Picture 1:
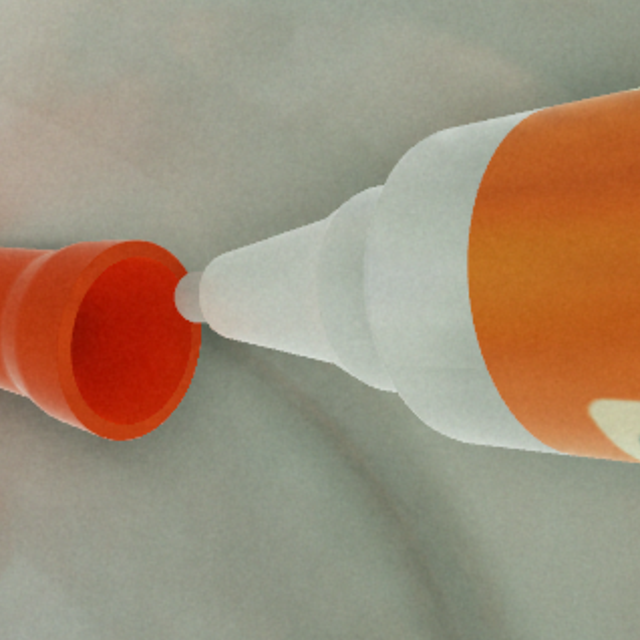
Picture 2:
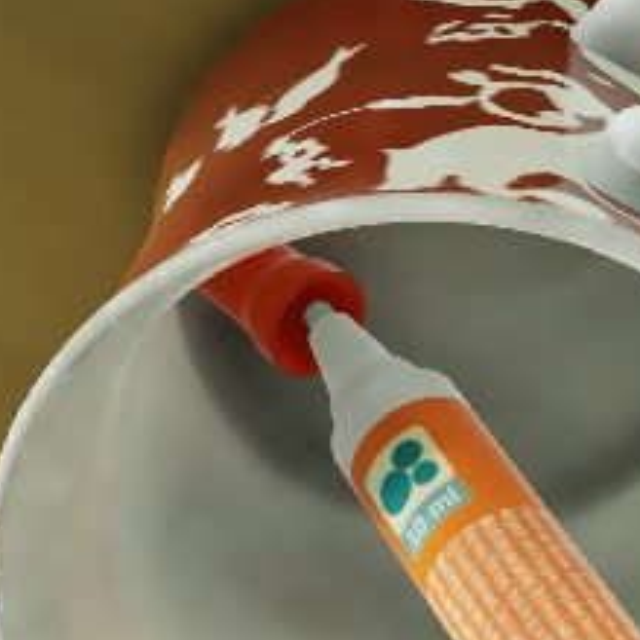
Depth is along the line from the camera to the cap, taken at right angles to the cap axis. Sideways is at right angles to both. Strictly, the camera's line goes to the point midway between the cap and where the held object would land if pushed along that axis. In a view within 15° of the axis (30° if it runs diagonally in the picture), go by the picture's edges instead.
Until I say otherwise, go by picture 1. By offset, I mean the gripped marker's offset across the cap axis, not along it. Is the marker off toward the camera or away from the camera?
away from the camera

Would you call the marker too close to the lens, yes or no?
No

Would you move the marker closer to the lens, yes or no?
Yes

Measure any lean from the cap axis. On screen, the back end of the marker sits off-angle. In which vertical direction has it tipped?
Up

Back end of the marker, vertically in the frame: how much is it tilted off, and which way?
6°, up

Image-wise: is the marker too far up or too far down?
Too far up

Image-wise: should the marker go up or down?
Down

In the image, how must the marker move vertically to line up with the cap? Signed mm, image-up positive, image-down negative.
-3.9 mm

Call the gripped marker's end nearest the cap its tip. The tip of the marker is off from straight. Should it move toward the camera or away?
toward

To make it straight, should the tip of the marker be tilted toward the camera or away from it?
The tip should be tilted 12° toward the camera.

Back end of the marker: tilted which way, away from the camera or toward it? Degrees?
Toward the camera, 12°
